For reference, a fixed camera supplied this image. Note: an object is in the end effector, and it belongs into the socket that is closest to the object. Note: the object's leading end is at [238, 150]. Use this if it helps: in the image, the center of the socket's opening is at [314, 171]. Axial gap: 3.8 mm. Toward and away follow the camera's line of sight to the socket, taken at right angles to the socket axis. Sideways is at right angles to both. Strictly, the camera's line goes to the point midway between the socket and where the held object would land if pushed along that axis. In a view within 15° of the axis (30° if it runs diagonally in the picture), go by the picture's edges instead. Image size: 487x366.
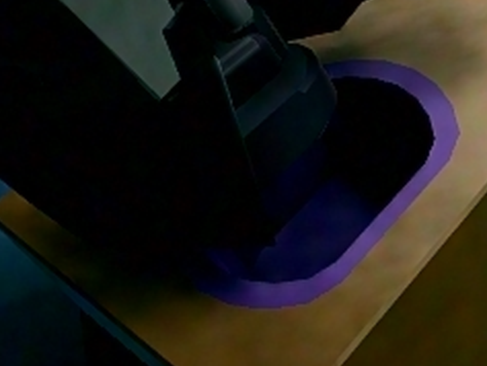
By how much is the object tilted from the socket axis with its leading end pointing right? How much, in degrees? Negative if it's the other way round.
1
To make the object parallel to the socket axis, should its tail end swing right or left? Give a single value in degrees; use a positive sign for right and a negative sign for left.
1
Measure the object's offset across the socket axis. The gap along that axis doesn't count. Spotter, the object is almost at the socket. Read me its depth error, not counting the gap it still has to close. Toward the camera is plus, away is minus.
-7.1 mm
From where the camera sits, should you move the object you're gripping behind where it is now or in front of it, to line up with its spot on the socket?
In front
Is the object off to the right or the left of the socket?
It's off to the left.
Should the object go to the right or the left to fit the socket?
It should go to the right.
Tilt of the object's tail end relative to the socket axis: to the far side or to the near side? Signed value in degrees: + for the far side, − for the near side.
13
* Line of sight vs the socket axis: 46°
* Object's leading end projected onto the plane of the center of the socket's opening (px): [251, 168]
